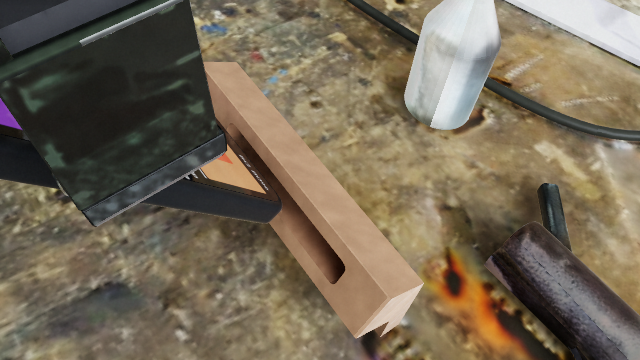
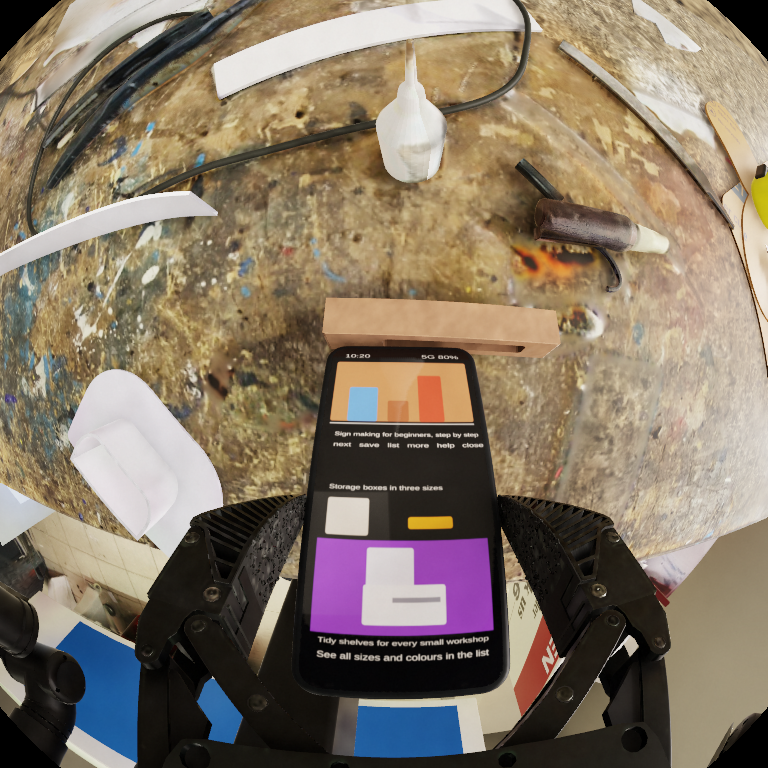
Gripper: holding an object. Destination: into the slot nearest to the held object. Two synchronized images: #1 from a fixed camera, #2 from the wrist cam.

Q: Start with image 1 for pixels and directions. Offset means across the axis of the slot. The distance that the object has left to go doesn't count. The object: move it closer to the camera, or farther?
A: Closer

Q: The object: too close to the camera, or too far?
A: Too far

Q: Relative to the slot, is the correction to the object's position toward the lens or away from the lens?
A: Toward the lens

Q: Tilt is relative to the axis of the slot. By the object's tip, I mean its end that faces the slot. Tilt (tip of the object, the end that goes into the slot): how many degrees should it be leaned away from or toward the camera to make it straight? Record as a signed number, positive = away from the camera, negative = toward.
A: -20°

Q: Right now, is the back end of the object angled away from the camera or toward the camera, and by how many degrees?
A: Toward the camera, 20 degrees

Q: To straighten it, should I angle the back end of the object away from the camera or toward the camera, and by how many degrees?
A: Away from the camera, 20 degrees

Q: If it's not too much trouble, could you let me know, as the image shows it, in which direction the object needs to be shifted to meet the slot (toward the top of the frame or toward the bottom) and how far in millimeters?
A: Toward the bottom of the frame, 23.0 mm

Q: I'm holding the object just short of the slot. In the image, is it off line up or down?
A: up

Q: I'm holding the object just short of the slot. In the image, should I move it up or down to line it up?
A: down

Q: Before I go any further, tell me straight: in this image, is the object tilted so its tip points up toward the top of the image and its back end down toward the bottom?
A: No
